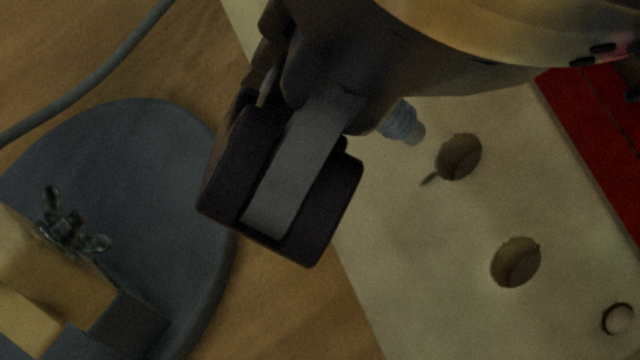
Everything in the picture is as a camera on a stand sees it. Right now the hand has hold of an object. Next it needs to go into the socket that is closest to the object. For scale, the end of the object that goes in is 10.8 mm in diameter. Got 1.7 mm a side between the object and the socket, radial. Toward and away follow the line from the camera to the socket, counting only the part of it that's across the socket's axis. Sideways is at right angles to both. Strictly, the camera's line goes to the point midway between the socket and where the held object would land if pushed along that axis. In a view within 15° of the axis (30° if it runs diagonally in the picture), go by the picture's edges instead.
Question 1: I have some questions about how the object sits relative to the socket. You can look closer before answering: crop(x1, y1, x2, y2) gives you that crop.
crop(360, 60, 530, 230)
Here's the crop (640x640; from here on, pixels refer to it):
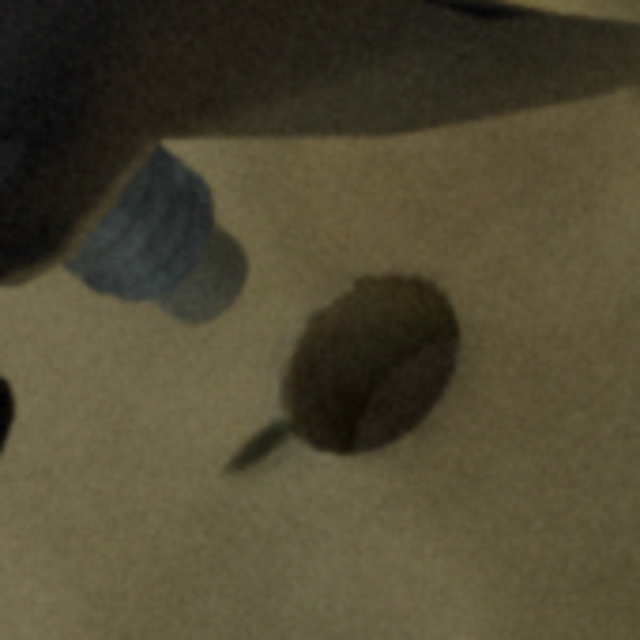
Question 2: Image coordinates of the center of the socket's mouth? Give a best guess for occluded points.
[370, 363]
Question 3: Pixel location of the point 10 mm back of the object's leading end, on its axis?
[127, 217]
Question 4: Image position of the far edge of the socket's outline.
[315, 314]
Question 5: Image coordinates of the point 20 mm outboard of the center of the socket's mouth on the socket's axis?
[226, 232]
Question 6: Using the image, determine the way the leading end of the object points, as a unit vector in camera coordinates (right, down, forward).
[0.61, 0.44, 0.66]
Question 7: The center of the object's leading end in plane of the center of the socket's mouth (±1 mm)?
No
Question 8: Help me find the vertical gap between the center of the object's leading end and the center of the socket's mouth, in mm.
12.8
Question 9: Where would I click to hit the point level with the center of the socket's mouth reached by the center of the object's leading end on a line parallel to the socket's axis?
[301, 365]
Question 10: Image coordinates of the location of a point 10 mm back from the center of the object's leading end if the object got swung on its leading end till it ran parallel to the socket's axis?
[135, 217]
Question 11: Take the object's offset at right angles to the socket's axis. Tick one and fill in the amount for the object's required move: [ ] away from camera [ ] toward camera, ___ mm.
Toward camera, 4.8 mm
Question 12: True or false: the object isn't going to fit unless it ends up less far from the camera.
True
